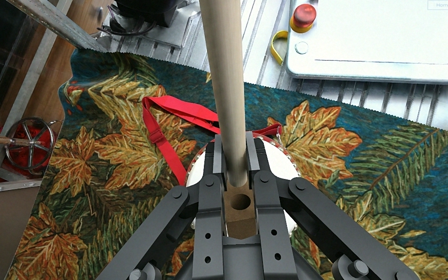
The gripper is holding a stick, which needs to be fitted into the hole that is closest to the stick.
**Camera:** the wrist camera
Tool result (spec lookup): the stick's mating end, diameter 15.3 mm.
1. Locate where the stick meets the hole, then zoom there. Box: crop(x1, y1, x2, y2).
crop(190, 110, 320, 240)
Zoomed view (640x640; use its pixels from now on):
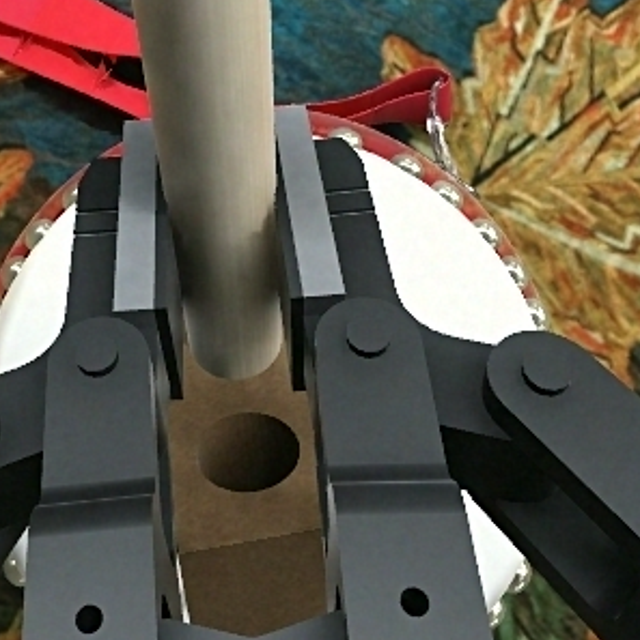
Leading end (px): [235, 345]
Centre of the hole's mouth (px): [247, 450]
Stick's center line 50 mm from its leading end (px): [212, 108]
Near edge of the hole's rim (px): [252, 492]
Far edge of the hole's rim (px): [242, 412]
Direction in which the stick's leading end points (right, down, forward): [0.11, 0.75, 0.65]
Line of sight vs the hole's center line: 44°
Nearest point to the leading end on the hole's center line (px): [233, 342]
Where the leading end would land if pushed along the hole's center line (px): [248, 453]
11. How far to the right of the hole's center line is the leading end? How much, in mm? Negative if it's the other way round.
0.2
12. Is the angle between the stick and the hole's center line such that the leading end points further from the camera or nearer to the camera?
Further
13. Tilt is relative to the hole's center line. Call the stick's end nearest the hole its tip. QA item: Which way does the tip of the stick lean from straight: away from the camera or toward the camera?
The tip leans 14° away from the camera.
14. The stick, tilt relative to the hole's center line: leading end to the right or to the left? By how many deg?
Left, 1°
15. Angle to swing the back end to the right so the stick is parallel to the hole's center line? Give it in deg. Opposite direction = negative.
-1
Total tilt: 14°
